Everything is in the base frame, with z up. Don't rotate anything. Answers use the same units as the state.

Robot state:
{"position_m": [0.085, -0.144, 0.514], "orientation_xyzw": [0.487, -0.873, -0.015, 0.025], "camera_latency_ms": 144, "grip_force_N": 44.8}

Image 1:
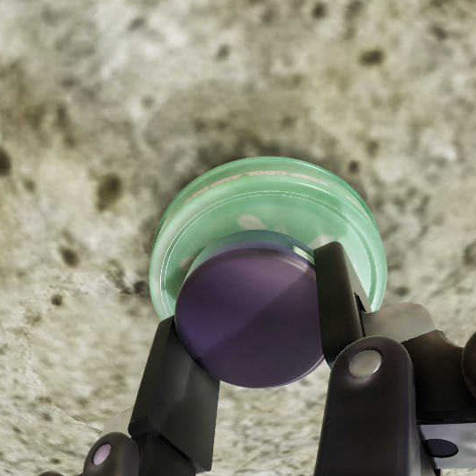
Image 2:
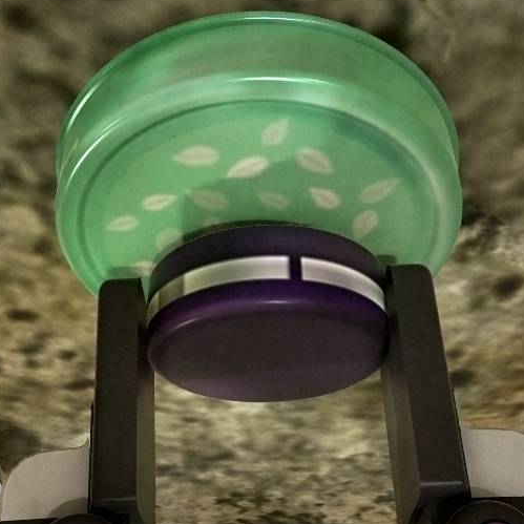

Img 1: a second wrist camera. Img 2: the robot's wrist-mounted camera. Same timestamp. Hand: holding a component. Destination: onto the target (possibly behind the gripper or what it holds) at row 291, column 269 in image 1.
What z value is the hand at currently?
0.514
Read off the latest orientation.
[0.487, -0.873, -0.015, 0.025]
